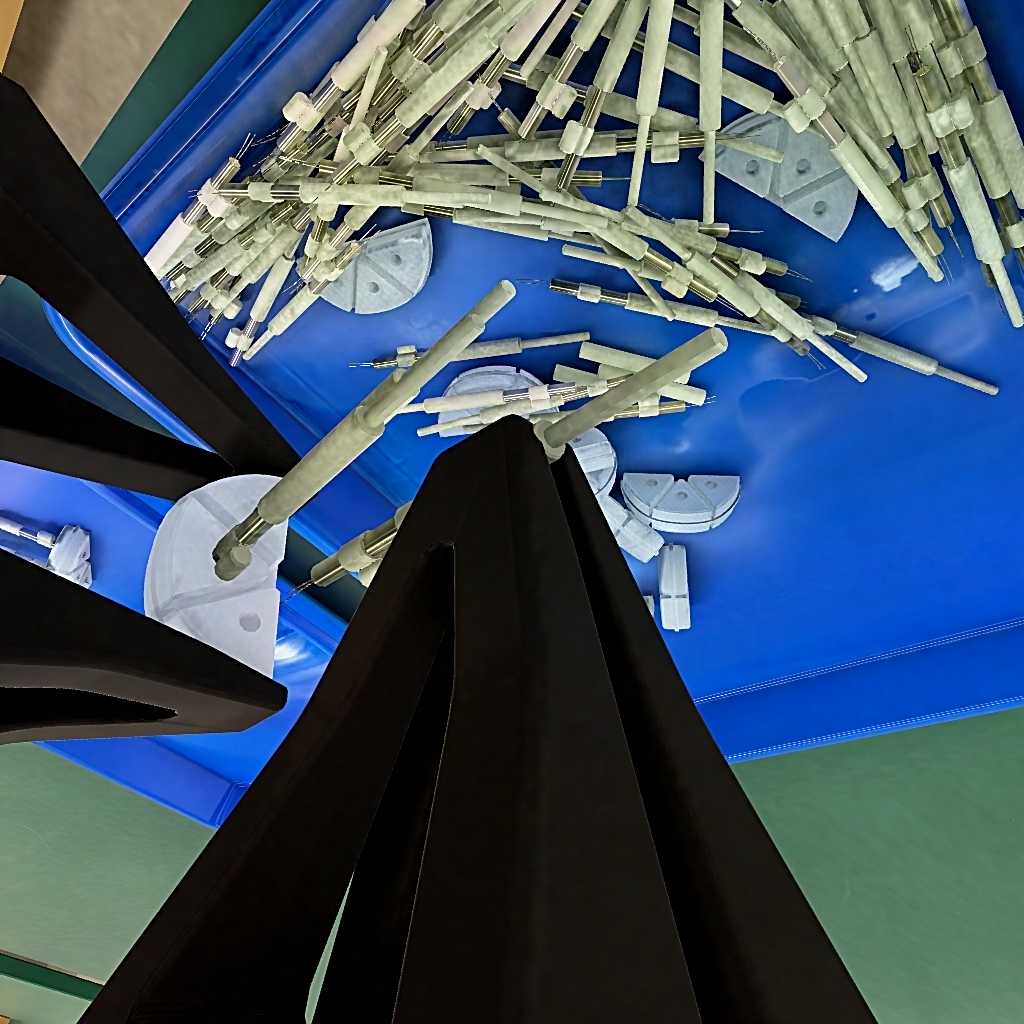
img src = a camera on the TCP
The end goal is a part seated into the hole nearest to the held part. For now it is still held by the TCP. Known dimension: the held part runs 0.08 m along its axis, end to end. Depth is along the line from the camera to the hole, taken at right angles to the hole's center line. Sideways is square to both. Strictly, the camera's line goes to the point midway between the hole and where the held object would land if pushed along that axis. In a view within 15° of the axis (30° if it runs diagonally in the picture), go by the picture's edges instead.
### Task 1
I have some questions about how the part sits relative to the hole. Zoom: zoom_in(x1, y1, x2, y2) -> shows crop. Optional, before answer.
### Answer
zoom_in(210, 490, 390, 670)
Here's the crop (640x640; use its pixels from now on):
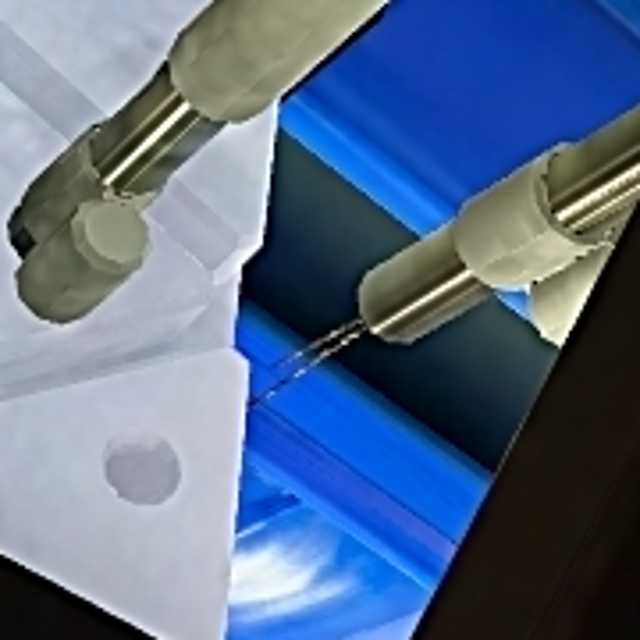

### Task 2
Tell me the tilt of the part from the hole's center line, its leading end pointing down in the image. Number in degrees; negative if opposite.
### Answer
-4

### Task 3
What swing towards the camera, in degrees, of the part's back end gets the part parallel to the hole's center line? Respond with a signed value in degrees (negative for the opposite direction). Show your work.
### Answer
If it were straight, the part would be seen about 37° from end-on
It's seen about 32° from end-on
Its back end leans 37 - 32 = 5° closer to the camera, so its leading end points farther from the camera
Answer: -5

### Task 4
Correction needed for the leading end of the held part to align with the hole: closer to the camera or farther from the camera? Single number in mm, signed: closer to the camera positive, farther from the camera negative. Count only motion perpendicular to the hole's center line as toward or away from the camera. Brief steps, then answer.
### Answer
Leading end at [262, 386], hole at [138, 469]
Gap along the axis ≈ 7.2 mm
Pushed straight in, it lands at [183, 445]
Its miss has a component of 49.6 px farther from the camera
Scale that way ≈ 19.48 px/mm
Offset = 49.6 / 19.48 = 2.5 mm
Answer: 2.5
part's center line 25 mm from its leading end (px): [575, 200]
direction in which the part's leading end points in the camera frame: [-0.67, 0.36, 0.65]
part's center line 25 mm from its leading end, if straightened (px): [586, 140]
